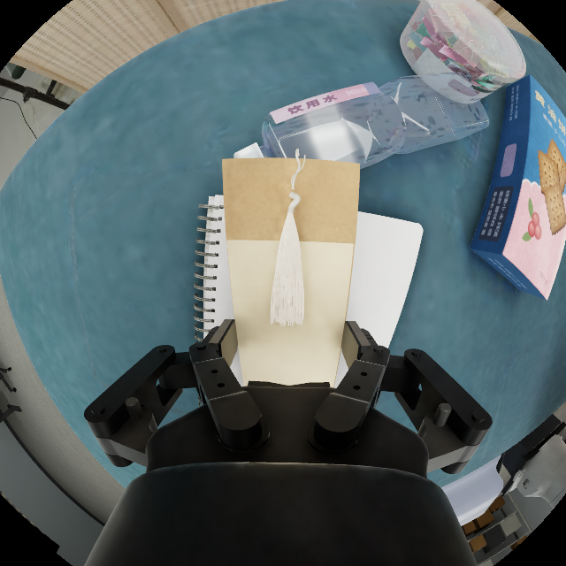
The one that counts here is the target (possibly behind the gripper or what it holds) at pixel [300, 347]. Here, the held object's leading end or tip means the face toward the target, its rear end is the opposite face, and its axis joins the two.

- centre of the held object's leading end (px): (289, 332)
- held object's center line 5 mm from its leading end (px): (289, 337)
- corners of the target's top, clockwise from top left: (215, 189), (422, 225), (354, 442), (205, 424)
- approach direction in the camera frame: [0.04, -0.22, 0.97]
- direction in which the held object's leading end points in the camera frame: [0.04, -0.41, 0.91]
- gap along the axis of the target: 24.5 mm
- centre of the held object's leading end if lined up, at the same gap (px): (302, 363)
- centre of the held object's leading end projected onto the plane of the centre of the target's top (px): (290, 318)

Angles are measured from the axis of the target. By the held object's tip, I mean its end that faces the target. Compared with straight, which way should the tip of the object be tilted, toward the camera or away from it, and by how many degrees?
Away from the camera, 11°

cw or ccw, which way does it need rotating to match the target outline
cw

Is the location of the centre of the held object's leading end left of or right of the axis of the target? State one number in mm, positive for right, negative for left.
-7.6

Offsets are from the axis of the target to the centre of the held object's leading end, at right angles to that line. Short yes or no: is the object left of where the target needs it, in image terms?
Yes

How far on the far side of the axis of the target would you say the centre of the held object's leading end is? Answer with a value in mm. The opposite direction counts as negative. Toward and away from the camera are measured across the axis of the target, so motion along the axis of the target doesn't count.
-23.7

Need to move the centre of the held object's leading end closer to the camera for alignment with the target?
no
